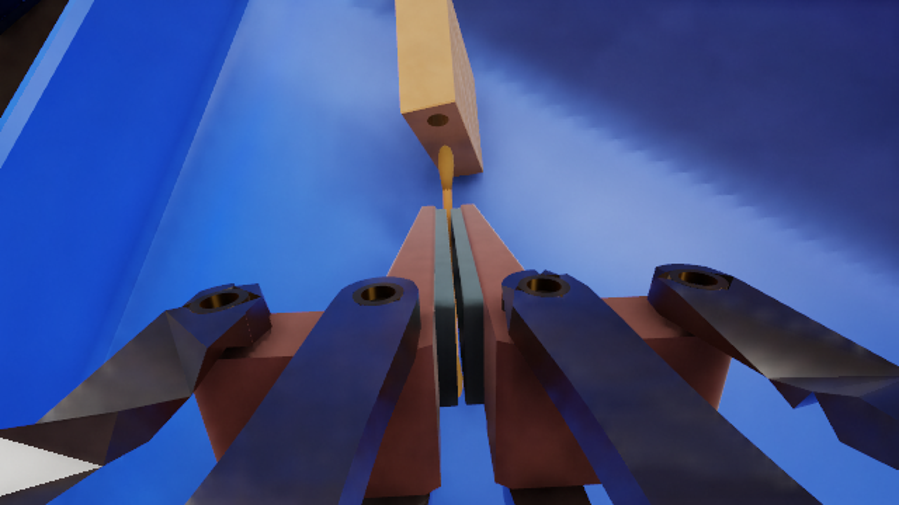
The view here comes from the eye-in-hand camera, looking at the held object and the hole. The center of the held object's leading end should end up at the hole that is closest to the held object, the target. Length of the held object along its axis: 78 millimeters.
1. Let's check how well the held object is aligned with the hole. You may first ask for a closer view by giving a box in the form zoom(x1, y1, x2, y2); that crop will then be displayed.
zoom(370, 100, 520, 250)
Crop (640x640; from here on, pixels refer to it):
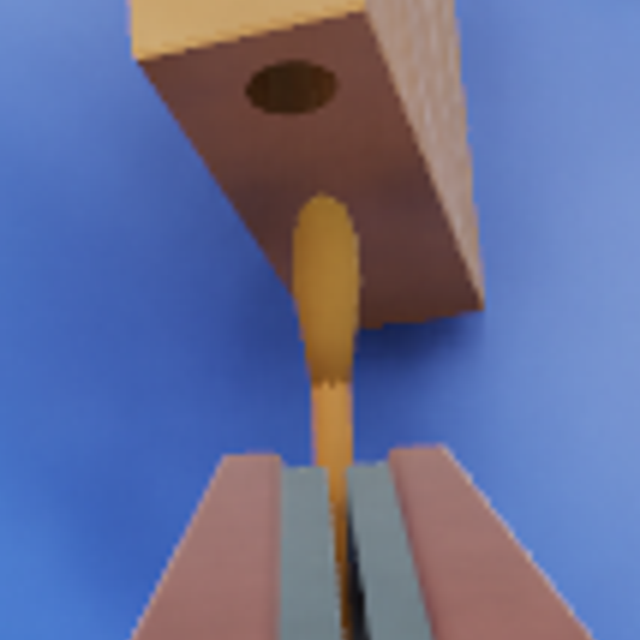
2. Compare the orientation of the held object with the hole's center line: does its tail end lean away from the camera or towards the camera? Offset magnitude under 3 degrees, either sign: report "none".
away
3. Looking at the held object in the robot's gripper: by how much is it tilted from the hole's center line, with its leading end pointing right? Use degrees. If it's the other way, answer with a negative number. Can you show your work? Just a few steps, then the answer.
Leading end at (322, 197)
20 mm back along its center line: (334, 478)
If it were straight, that would be at (342, 462)
The difference has a component of 8.9 px left
At about 14.28 px/mm, that's 8.9 / 14.28 = 0.6 mm
Its tail end leans asin(0.6 / 20) = 2° that way, so its leading end points right
Final answer: 2
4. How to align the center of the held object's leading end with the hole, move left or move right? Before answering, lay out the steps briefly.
Leading end at (322, 197), hole at (292, 88)
Gap along the axis ≈ 3.2 mm
Pushed straight in, it lands at (319, 156)
Its miss has a component of 22.5 px right
Scale that way ≈ 14.48 px/mm
Offset = 22.5 / 14.48 = 1.6 mm
Final answer: left
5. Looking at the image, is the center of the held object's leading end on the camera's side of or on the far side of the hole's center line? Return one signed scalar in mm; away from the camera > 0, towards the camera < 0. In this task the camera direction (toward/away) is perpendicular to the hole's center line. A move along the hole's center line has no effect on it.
8.6
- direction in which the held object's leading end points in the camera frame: [-0.04, -1.00, -0.04]
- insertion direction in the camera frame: [-0.07, -0.97, 0.23]
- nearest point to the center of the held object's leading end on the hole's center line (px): (295, 132)
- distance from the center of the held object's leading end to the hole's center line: 8.7 mm
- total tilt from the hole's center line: 15 degrees
